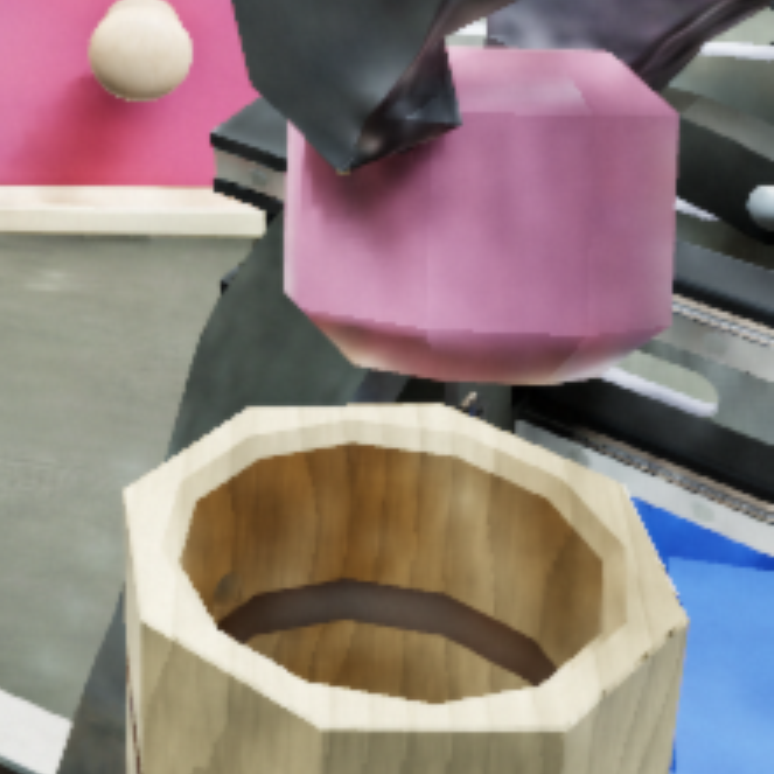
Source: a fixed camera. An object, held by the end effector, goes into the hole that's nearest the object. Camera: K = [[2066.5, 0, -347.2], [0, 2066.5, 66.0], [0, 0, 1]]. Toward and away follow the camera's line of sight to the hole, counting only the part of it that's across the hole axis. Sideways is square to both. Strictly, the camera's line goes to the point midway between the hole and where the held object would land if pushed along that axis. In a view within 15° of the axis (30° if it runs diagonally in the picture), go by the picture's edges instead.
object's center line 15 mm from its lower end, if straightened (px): (476, 196)
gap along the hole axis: 0.018 m
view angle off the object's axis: 81 degrees
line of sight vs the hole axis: 53 degrees
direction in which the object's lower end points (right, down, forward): [-0.02, 1.00, 0.03]
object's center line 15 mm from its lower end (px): (472, 174)
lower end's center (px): (466, 362)
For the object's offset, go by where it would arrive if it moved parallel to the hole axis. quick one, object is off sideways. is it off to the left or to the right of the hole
to the right
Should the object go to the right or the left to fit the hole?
It should go to the left.
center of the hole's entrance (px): (390, 551)
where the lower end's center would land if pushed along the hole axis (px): (454, 550)
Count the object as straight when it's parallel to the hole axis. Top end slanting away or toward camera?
away
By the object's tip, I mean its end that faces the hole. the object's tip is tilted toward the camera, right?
yes
